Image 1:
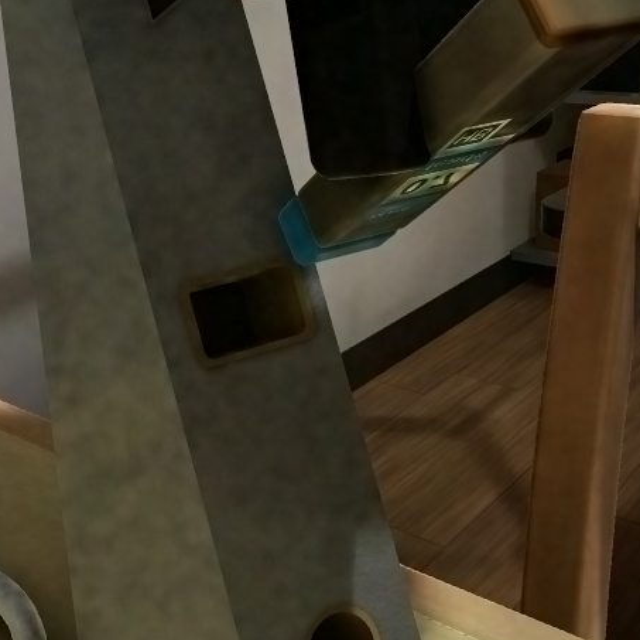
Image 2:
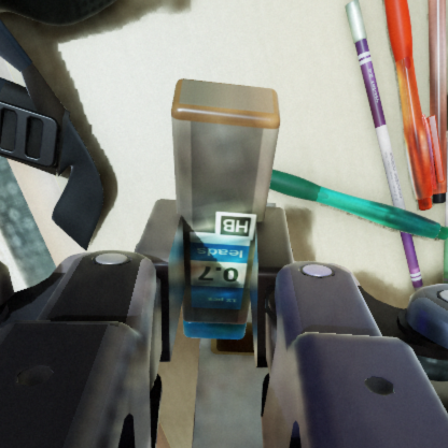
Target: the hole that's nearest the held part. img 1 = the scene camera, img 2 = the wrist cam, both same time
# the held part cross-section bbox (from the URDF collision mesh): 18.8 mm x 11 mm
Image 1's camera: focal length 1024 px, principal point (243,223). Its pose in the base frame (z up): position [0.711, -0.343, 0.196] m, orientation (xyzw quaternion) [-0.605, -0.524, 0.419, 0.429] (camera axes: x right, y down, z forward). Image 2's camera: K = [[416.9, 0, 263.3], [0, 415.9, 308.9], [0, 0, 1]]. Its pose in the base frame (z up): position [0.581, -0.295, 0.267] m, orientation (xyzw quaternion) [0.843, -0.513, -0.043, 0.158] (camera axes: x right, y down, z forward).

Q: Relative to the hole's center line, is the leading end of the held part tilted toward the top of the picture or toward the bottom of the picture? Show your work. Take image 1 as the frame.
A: Leading end at (327,231)
50 mm back along its center line: (482,91)
If it were straight, that would be at (506,159)
The difference has a component of 73.0 px toward the top of the picture
At about 7.34 px/mm, that's 73.0 / 7.34 = 9.9 mm
Its rear end leans asin(9.9 / 50) = 11° that way, so its leading end points toward the bottom of the picture
Answer: Down
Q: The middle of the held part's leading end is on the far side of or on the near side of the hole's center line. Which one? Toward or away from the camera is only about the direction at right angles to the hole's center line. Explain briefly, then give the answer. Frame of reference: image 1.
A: Image 1: leading end at (327,231), hole at (249,310)
Image 2: leading end at (214,326), hole at (246,338)
Let g be the gap along the axis, d the offset away from image 1's camera, and s the offset downward in image 1
s ≈ -8.6 mm
In image 1 it looks 17.5 mm out along the axis: 0.43 g + 0.9 d + 0.05 s = 17.5
In image 2 it looks 2.3 mm out along the axis: 0.69 g - 0.15 d + 0.71 s = 2.3
Solving: g = 15.0 mm, d = 12.8 mm
Answer: Far side
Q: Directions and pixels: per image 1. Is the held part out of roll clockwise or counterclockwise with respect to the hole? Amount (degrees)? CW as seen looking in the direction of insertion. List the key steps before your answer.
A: Across its leading end, its midline runs from (316,204) to (338,259)
Matched to the hole, that would run from (316,204) to (338,259)
So it's rolled about 0°
Answer: 0°
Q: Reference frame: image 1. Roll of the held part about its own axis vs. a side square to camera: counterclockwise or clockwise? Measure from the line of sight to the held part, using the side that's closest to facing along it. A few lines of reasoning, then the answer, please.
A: Across its leading end, its midline runs from (316,204) to (338,259)
Square to the camera, that would run from (307,209) to (348,254)
So it's rolled about 24° clockwise
Answer: Clockwise
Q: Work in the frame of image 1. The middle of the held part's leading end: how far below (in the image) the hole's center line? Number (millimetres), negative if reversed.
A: -8.6
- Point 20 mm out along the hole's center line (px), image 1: (298,295)
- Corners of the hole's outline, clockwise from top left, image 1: (187,287), (288,262), (308,332), (207,361)
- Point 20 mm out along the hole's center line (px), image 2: (252,296)
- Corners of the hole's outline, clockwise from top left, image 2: (217,323), (274,326), (277,353), (216,351)
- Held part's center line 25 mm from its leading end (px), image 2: (217,275)
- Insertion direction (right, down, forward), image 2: [-0.12, 0.73, 0.67]
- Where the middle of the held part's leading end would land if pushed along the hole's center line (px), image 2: (212,357)
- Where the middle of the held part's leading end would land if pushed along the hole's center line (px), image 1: (289,246)
